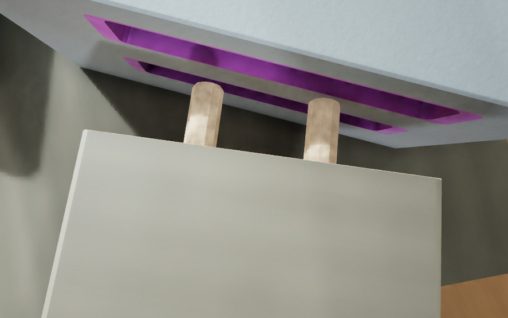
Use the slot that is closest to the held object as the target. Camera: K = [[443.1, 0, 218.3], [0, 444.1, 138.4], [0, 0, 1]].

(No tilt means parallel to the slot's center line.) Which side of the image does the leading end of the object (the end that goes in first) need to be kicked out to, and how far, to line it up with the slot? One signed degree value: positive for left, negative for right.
-7.3°
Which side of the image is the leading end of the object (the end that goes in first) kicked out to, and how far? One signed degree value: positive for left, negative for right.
7.3°
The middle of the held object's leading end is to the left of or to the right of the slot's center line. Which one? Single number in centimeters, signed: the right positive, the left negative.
-0.1
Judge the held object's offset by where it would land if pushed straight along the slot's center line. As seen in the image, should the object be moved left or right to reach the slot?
Right
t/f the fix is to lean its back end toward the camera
false
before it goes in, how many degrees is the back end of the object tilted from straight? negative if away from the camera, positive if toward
+11.3°
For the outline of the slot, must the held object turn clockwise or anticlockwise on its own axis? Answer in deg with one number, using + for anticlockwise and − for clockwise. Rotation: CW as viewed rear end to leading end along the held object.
-0.7
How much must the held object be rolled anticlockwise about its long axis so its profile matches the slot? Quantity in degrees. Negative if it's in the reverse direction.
-0.7
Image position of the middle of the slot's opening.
(277, 73)
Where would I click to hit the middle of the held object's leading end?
(266, 94)
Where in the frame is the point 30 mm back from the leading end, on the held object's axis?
(247, 257)
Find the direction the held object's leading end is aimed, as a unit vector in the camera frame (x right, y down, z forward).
[0.14, -0.96, 0.25]
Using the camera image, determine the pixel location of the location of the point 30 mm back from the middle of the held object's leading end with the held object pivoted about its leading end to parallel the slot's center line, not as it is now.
(226, 250)
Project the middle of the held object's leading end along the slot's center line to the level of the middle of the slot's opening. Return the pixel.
(272, 72)
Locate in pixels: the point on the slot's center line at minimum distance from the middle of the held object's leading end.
(271, 95)
